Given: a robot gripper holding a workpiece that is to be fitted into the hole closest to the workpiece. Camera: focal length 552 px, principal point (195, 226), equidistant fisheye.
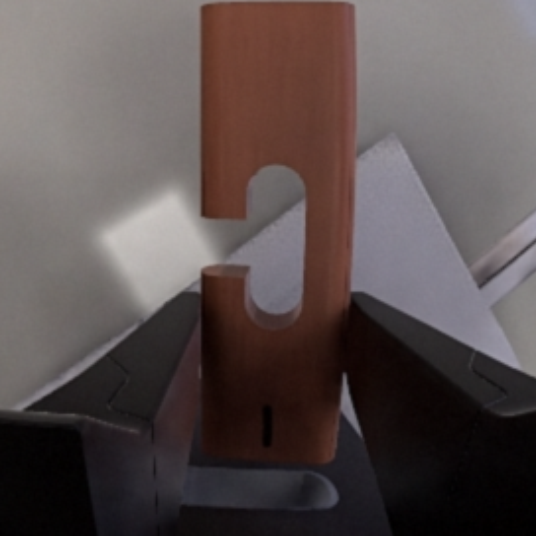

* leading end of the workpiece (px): (267, 449)
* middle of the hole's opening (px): (251, 487)
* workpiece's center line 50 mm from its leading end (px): (277, 215)
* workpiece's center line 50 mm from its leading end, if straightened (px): (301, 215)
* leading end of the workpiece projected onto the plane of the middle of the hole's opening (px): (261, 483)

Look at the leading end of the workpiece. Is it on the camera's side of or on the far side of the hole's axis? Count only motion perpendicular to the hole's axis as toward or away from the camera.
far side

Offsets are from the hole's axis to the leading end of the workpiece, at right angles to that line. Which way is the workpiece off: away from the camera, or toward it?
away

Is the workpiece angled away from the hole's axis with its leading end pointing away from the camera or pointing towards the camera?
away

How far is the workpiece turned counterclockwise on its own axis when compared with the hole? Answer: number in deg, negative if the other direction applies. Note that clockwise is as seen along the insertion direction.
-14

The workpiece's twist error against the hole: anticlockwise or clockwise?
The twist error is clockwise.

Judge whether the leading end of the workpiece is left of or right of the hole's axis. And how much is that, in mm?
right, 2 mm

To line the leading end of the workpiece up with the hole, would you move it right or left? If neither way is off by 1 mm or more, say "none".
left

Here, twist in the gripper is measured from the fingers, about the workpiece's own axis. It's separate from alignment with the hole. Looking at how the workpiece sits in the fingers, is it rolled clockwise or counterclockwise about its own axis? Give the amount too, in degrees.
clockwise, 11 degrees
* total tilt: 8 degrees
